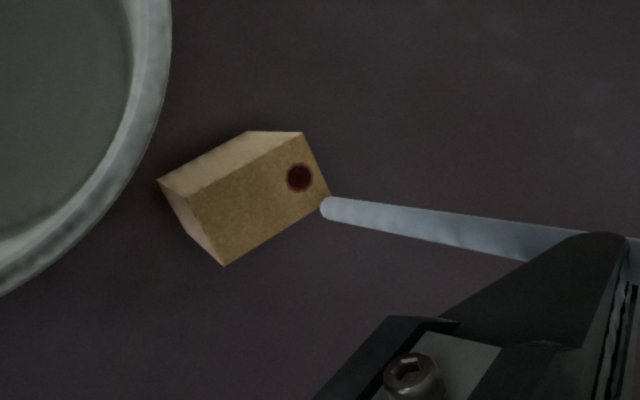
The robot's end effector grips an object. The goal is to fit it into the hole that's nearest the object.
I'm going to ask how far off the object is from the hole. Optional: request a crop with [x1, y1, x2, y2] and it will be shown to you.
[270, 150, 400, 280]
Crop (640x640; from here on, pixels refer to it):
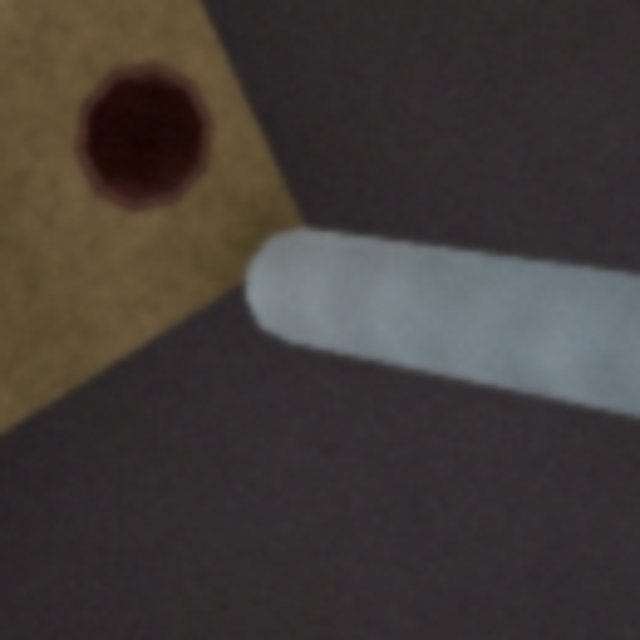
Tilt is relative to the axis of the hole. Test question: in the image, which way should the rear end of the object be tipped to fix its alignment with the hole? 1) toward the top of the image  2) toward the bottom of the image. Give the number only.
2
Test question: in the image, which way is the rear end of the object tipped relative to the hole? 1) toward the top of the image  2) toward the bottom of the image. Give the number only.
1
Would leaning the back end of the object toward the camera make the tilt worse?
No
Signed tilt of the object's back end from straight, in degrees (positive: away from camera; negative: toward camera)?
+4°
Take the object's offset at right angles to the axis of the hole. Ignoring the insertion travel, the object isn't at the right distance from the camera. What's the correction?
Bring it closer to the camera.
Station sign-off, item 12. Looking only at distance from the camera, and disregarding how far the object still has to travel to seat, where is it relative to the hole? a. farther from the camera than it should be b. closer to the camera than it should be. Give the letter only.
a
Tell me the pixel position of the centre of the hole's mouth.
(144, 137)
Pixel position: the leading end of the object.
(288, 283)
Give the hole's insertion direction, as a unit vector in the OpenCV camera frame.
[-0.43, -0.12, 0.90]
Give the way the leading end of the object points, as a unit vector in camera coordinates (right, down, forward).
[-0.51, -0.08, 0.86]
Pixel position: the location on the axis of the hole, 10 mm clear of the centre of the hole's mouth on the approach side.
(221, 153)
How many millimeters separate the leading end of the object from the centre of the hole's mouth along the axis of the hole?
1 mm
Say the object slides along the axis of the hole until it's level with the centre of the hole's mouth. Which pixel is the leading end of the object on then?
(281, 281)
